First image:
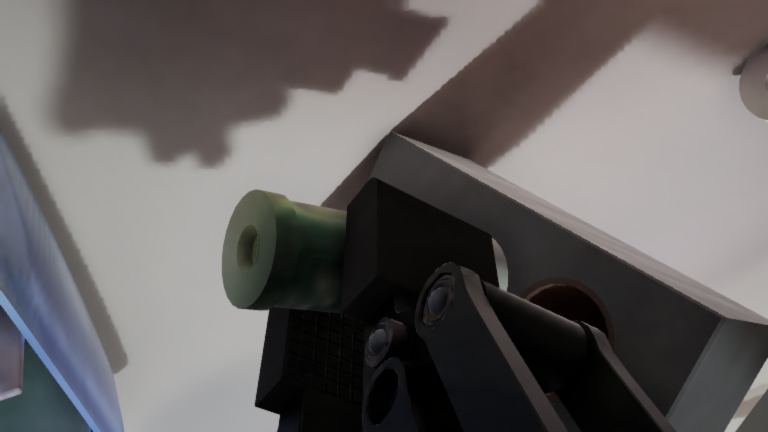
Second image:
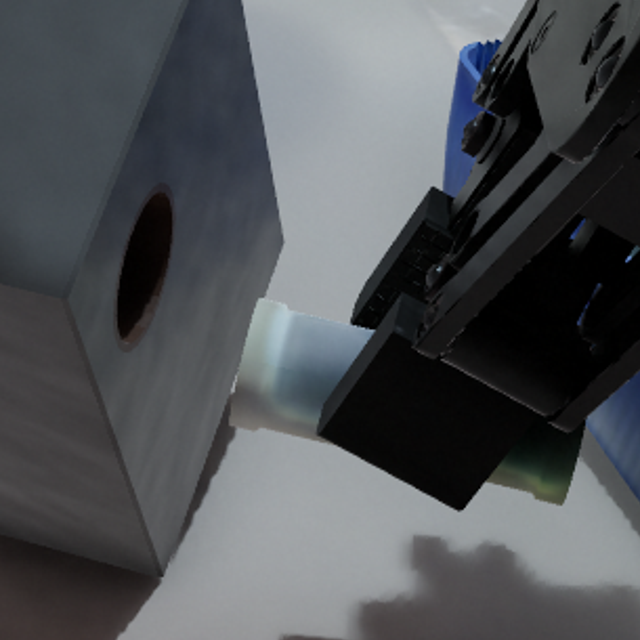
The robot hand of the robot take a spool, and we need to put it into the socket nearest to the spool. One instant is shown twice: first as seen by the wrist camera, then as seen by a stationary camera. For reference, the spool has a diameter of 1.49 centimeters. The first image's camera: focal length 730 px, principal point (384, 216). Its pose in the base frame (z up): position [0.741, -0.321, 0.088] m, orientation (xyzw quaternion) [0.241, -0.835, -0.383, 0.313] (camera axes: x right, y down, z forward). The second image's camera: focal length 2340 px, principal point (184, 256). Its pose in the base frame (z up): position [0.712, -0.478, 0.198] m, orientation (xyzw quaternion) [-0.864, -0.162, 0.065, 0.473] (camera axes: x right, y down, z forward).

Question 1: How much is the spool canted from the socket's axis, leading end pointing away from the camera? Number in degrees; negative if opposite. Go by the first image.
-9.9
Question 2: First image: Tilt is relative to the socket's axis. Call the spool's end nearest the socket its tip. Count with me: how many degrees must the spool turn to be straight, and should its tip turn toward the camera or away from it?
9.9 degrees, away from the camera.
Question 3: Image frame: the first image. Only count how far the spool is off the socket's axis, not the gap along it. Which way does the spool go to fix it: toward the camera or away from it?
Toward the camera, 8.6 mm.
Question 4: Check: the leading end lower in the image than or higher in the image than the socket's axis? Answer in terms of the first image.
Higher
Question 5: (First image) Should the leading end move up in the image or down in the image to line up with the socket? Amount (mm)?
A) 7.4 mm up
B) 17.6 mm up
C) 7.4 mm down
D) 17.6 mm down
C
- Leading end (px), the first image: (472, 280)
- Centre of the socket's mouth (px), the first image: (556, 339)
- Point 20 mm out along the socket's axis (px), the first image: (480, 333)
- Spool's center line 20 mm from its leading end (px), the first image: (367, 265)
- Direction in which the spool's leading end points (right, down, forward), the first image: [0.80, 0.15, 0.58]
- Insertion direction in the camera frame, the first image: [0.69, 0.16, 0.71]
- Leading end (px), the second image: (244, 361)
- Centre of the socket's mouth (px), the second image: (145, 267)
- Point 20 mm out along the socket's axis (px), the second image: (315, 307)
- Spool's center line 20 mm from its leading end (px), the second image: (416, 402)
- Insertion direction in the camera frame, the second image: [-0.94, -0.22, 0.27]
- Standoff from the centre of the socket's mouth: 11.7 mm
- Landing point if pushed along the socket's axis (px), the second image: (149, 338)
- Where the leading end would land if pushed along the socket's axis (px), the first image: (515, 287)
